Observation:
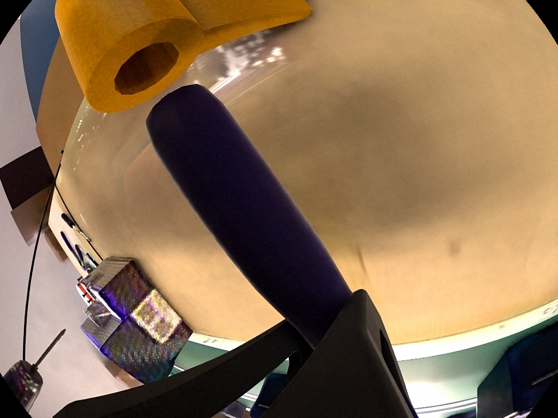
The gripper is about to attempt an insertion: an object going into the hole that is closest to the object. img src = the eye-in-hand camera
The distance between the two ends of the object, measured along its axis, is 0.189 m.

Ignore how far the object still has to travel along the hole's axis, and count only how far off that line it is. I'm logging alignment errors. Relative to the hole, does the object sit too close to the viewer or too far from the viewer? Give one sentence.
It sits too close to the viewer.
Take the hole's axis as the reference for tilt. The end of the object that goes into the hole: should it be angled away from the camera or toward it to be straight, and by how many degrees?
Toward the camera, 7°
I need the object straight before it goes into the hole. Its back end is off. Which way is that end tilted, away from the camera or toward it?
Toward the camera.
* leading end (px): (172, 103)
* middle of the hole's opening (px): (147, 69)
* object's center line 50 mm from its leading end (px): (276, 249)
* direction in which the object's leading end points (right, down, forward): [-0.57, -0.80, -0.15]
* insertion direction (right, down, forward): [-0.55, -0.79, -0.28]
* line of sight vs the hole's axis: 57°
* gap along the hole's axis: 19 mm
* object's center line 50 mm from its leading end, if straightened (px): (272, 243)
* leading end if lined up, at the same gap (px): (174, 111)
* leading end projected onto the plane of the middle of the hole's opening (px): (143, 58)
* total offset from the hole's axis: 7 mm
